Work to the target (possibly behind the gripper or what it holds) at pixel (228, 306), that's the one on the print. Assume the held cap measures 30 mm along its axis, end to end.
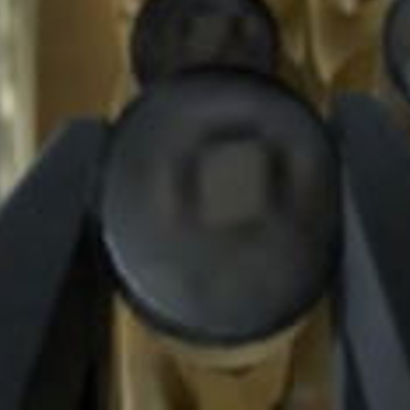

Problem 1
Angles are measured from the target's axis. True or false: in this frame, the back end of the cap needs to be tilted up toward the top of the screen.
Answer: True
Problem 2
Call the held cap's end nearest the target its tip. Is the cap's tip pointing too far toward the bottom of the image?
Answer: No
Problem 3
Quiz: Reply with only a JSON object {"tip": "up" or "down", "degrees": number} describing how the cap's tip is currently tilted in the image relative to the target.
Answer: {"tip": "up", "degrees": 8}
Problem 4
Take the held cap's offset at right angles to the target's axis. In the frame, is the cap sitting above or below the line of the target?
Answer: Below
